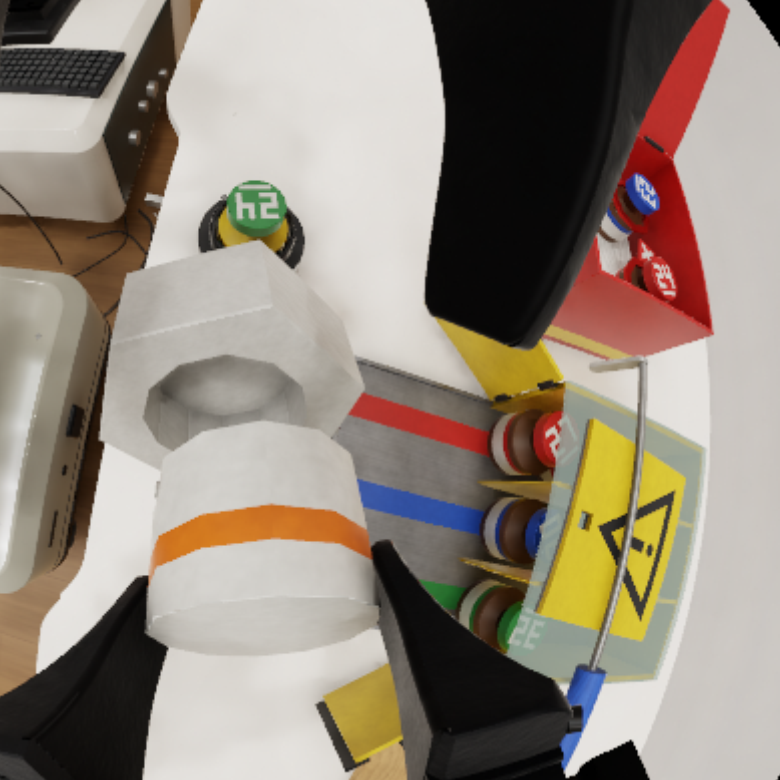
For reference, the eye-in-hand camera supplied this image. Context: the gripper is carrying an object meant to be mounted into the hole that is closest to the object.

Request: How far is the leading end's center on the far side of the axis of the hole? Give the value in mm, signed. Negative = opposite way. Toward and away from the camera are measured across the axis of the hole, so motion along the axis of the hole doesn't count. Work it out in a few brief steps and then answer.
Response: Leading end at (255, 485), hole at (225, 416)
Gap along the axis ≈ 40.2 mm
Pushed straight in, it lands at (247, 393)
Its miss has a component of 21.9 px towards the camera
Scale that way ≈ 1.74 px/mm
Offset = 21.9 / 1.74 = 12.6 mm
Answer: -12.6
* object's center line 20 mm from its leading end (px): (259, 541)
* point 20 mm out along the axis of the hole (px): (227, 458)
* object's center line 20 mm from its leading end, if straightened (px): (259, 541)
